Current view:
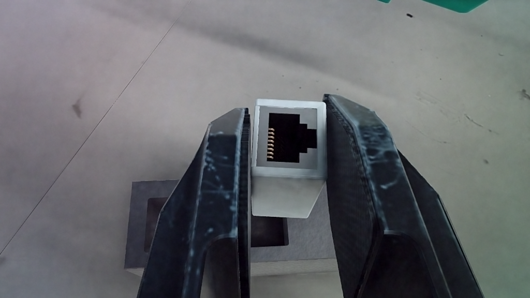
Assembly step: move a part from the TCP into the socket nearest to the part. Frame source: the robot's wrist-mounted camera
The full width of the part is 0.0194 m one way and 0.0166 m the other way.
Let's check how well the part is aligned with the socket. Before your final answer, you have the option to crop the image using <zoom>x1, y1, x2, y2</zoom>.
<zoom>170, 108, 360, 298</zoom>
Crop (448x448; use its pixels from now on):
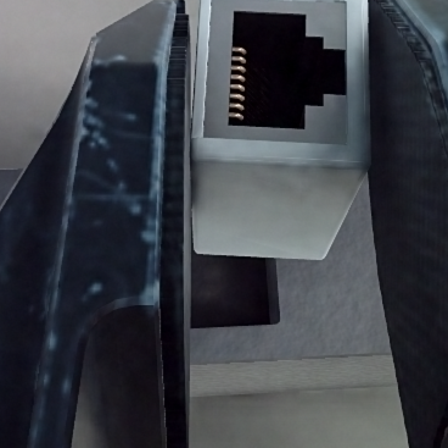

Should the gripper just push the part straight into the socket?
Not yet. Twist the part 5.7° anticlockwise, as seen from its rear end. Move the part 4.8 mm to the left and 1.5 mm toward the bottom of the picture. Then guide it straight in.

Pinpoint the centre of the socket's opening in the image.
(220, 261)

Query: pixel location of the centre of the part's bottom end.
(261, 184)

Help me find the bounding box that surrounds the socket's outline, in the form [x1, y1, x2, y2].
[163, 197, 280, 329]

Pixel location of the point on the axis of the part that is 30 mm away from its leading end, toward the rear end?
(278, 88)

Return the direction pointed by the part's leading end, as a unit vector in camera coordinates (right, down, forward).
[-0.02, 0.41, 0.91]

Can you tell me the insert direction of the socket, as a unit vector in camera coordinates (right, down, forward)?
[-0.02, 0.42, 0.91]

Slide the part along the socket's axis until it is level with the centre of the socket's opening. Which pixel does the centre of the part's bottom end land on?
(249, 252)

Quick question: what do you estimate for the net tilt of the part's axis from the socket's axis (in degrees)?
0.6°
